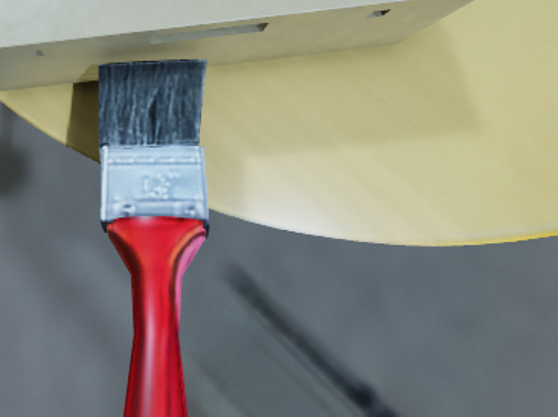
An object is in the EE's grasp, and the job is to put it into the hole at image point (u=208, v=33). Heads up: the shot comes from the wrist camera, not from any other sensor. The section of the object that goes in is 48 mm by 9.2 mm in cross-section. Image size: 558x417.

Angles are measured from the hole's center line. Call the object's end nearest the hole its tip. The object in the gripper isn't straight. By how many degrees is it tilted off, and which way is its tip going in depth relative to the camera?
23.2°, tip away from the camera
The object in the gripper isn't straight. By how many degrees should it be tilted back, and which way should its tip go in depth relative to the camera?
23.2°, tip toward the camera
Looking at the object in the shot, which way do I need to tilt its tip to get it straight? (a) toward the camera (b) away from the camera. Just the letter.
a
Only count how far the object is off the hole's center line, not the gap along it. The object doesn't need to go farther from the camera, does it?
No, it doesn't.
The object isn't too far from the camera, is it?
Yes, it is.
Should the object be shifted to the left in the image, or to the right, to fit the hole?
It should be shifted to the right.
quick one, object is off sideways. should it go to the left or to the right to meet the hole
to the right
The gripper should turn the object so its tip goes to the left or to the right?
So the tip goes to the left.
